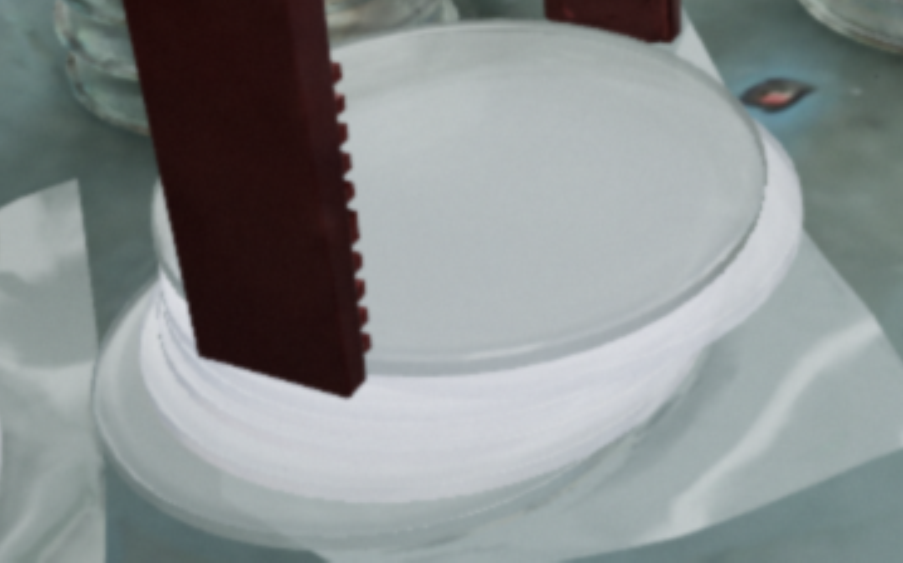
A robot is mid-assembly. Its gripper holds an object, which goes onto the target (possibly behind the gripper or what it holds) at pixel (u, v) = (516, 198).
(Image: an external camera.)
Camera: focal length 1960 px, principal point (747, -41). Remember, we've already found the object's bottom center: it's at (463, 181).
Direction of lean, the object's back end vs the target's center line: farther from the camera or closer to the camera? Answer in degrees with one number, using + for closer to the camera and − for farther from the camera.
1
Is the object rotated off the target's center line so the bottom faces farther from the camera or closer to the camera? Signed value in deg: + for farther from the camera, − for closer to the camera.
1
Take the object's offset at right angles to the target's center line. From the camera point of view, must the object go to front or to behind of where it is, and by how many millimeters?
To behind, 10 mm
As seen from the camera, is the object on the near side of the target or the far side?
near
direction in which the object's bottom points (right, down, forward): [0.00, 0.89, 0.45]
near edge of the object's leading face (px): (475, 375)
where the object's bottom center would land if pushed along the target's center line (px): (468, 239)
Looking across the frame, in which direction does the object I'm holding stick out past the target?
To the left.
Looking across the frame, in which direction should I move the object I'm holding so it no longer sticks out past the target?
To the right.
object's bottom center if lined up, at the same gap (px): (512, 141)
